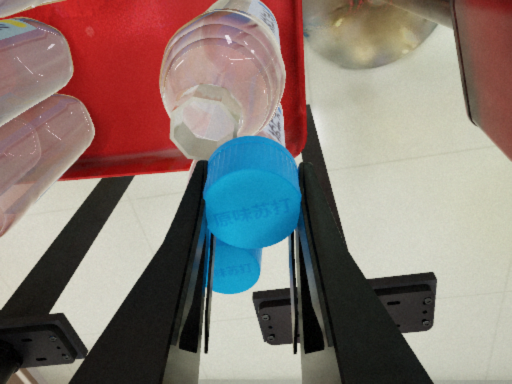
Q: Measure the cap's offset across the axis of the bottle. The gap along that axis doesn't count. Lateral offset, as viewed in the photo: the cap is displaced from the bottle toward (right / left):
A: Right
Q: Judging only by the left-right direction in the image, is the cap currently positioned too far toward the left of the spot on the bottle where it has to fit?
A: No
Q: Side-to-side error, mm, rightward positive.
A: 20 mm
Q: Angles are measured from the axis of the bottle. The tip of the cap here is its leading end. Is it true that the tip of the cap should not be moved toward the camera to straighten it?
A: Yes
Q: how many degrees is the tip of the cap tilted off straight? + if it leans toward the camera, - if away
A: +2°
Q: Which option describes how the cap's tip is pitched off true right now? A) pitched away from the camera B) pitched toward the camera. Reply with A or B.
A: B
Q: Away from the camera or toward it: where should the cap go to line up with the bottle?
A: Toward it
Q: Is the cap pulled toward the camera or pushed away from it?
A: pushed
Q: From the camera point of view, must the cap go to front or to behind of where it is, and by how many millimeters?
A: To front, 6 mm
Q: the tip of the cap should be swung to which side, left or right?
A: right
